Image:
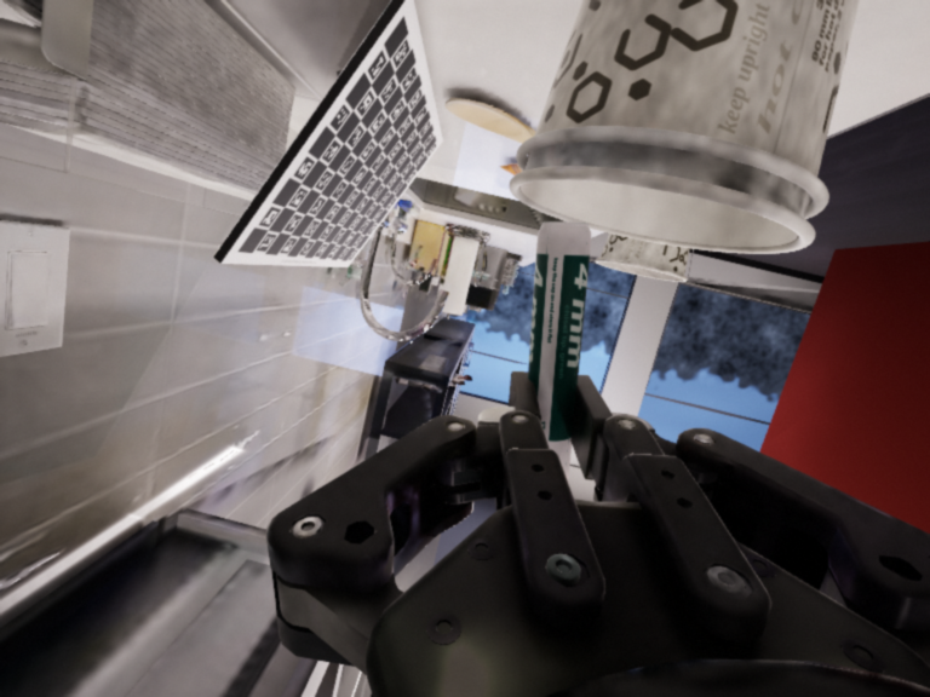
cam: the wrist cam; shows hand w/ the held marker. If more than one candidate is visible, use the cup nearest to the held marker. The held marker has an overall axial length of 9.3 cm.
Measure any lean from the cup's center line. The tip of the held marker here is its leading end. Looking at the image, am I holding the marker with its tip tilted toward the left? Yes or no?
Yes
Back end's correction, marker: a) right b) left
b
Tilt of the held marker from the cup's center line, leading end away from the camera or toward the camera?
toward
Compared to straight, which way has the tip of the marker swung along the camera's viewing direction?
Toward the camera
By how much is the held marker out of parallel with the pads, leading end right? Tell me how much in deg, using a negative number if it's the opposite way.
-1
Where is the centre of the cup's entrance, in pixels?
[643, 220]
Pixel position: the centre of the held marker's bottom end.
[565, 223]
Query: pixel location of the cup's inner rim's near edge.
[667, 189]
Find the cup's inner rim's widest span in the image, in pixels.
286 px
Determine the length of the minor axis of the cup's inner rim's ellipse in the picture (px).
54 px
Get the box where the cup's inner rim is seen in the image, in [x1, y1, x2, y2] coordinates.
[516, 179, 798, 251]
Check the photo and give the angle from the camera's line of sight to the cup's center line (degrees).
80°
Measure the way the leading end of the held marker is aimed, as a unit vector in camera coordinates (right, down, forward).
[0.03, -0.97, -0.22]
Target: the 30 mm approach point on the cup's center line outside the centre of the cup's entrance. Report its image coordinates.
[616, 310]
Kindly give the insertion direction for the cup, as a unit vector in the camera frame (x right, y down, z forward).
[0.23, -0.96, -0.17]
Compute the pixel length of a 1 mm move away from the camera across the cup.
0.7
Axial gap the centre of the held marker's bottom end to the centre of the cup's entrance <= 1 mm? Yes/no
no
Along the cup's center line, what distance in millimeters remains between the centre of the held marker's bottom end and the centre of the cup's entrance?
6 mm
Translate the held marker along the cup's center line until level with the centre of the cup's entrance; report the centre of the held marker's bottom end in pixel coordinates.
[570, 204]
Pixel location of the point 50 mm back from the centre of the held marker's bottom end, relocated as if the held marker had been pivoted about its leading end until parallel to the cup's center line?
[527, 365]
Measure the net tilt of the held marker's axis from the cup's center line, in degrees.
12°
